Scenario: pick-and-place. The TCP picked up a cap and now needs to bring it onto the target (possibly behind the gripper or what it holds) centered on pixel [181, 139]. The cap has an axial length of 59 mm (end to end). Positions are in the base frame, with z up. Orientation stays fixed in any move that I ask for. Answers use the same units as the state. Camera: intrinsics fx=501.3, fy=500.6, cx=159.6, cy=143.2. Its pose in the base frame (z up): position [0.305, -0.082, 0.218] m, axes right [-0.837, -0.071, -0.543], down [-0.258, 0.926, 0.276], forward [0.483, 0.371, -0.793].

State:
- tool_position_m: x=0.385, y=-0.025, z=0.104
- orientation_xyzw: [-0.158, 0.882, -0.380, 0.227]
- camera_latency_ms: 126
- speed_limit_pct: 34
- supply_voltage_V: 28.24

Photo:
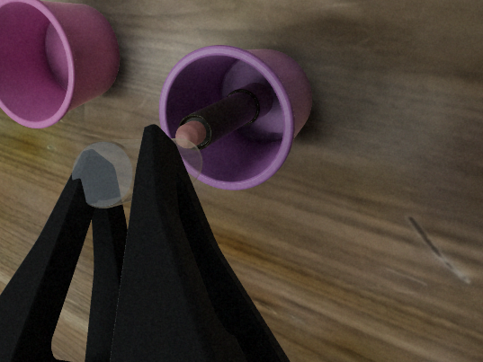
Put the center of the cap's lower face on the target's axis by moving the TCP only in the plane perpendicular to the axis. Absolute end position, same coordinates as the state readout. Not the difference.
x=0.388, y=-0.032, z=0.104
